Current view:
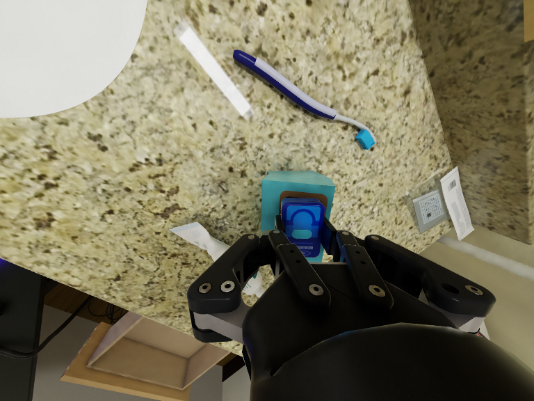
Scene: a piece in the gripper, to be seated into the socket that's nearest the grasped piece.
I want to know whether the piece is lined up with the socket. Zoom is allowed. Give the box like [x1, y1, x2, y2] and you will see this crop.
[270, 150, 390, 270]
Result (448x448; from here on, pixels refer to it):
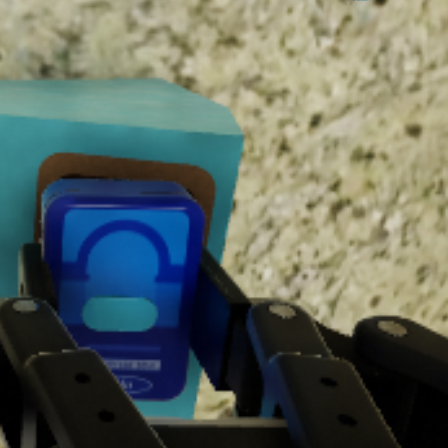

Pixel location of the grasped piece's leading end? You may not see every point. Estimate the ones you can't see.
[108, 275]

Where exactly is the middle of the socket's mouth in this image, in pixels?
[113, 272]

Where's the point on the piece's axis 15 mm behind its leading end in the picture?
[117, 300]

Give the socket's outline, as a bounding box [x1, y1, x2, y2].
[40, 171, 200, 366]

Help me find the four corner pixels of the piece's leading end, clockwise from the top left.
[42, 176], [188, 179], [168, 364], [36, 361]

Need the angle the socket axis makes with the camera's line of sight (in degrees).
27 degrees

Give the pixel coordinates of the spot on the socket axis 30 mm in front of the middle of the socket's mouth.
[108, 328]

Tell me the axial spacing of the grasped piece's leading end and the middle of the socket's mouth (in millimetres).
7.2 mm

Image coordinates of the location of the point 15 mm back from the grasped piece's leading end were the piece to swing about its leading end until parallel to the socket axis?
[105, 302]

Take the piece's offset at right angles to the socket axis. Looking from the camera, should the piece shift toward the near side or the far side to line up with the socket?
Far side

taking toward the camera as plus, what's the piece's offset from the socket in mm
+2.6 mm

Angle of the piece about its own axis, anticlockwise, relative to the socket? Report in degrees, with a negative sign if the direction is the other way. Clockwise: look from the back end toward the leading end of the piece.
+2

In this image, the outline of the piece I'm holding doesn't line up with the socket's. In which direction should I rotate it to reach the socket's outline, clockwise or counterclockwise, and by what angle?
Clockwise, 2°.

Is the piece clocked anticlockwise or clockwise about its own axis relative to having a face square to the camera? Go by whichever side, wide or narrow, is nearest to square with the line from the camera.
clockwise

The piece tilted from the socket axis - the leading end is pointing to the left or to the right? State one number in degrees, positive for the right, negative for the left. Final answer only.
-11

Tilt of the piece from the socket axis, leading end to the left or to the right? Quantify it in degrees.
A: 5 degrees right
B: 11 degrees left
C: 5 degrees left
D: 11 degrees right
B

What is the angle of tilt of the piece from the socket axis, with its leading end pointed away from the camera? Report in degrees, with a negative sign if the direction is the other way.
+3

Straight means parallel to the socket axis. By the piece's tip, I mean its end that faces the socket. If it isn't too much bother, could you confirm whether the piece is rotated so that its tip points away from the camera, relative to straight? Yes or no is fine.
Yes

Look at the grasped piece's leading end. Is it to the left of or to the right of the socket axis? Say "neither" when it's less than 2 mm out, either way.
neither
